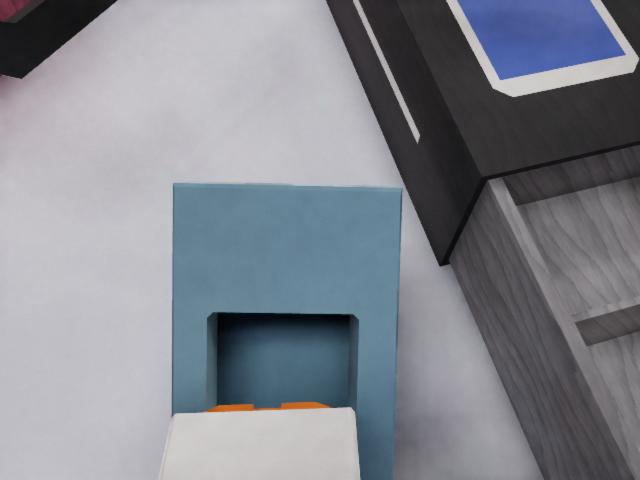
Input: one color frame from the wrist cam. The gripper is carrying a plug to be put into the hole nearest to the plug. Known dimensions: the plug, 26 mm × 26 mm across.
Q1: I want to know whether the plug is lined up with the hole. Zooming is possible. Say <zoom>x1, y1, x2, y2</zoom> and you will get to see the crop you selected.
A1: <zoom>120, 160, 440, 480</zoom>
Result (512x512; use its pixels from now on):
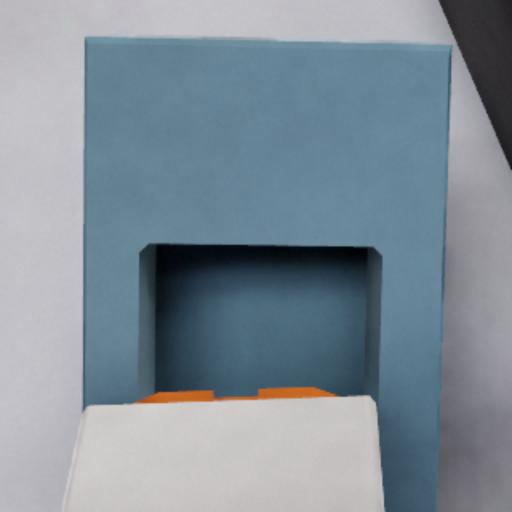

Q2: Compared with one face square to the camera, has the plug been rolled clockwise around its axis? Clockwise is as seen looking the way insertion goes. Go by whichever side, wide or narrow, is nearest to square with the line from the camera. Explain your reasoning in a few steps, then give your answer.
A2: Across its leading end, its midline runs from [132, 448] to [350, 440]
Square to the camera, that would run from [131, 440] to [350, 448]
So it's rolled about 6° anticlockwise
Answer: No

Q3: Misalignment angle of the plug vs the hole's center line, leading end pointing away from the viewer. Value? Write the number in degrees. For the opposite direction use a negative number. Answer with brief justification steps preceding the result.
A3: If it were straight, the plug would be seen about 20° from end-on
It's seen about 46° from end-on
Its rear end leans 46 - 20 = 26° away from the viewer, so its leading end points toward the viewer
Answer: -26

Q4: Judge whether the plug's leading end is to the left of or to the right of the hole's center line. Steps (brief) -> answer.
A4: Leading end at [241, 444], hole at [259, 364]
Gap along the axis ≈ 15.1 mm
Pushed straight in, it lands at [244, 396]
Its miss has a component of 12.7 px to the left
Scale that way ≈ 8.97 px/mm
Offset = 12.7 / 8.97 = 1.4 mm
Answer: Left

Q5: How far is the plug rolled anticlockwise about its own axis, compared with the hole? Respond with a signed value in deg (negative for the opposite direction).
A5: 4

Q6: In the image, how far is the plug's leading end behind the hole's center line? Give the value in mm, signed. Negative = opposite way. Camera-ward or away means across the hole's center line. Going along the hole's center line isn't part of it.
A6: 3.7

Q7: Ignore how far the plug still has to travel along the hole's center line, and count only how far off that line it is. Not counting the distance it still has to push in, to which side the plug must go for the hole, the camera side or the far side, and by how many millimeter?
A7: To the camera side, 3.7 mm.
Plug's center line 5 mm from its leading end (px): [239, 483]
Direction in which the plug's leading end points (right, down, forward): [-0.02, -0.52, 0.86]
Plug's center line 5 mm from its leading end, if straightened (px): [240, 463]
